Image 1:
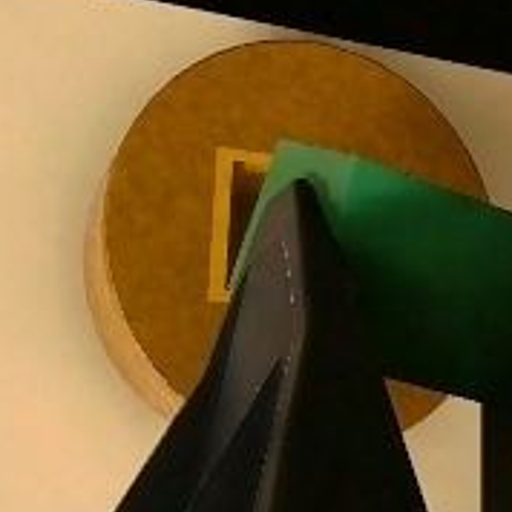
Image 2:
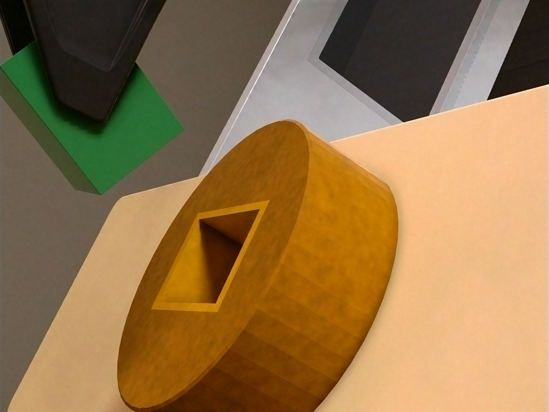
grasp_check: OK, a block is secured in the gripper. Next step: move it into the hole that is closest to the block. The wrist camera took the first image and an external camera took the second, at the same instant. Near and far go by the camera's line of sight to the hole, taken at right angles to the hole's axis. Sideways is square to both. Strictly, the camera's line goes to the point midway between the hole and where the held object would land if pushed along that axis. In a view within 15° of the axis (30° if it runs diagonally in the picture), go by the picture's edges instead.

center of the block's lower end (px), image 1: (354, 244)
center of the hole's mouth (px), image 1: (318, 233)
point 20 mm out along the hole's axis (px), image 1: (356, 212)
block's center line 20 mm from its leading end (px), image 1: (400, 268)
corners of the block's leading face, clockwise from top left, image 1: (278, 138), (470, 206), (423, 343), (227, 286)
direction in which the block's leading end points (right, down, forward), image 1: [-0.33, -0.10, 0.94]
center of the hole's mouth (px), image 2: (206, 257)
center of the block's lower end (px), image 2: (127, 161)
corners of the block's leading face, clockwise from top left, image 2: (75, 190), (149, 132), (185, 129), (100, 195)
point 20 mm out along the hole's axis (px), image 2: (145, 222)
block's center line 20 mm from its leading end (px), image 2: (78, 98)
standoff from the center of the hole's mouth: 34 mm
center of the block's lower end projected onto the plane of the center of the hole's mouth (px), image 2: (231, 225)
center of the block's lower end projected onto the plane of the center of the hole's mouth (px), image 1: (288, 277)

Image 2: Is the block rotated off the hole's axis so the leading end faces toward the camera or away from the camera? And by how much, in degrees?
5 deg toward

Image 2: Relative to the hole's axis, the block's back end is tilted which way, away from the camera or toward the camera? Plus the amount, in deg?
5 deg away

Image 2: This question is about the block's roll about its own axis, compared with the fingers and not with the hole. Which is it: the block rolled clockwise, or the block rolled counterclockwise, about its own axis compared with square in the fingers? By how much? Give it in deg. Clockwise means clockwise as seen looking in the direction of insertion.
1 deg clockwise

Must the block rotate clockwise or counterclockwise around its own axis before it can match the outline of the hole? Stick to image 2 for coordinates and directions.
counterclockwise

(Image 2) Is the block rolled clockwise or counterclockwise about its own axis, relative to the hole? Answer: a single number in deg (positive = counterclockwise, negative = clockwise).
-11

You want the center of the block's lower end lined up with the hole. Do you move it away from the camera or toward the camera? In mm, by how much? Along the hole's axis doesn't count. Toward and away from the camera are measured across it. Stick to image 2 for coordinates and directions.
4 mm away

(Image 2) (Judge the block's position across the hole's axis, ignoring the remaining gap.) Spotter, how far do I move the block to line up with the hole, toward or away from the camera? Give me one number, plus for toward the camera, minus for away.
-4 mm

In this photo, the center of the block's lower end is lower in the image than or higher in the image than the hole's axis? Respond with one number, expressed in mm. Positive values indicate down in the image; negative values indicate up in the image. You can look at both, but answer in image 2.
-11

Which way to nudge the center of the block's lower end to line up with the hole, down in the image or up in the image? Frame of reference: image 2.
down
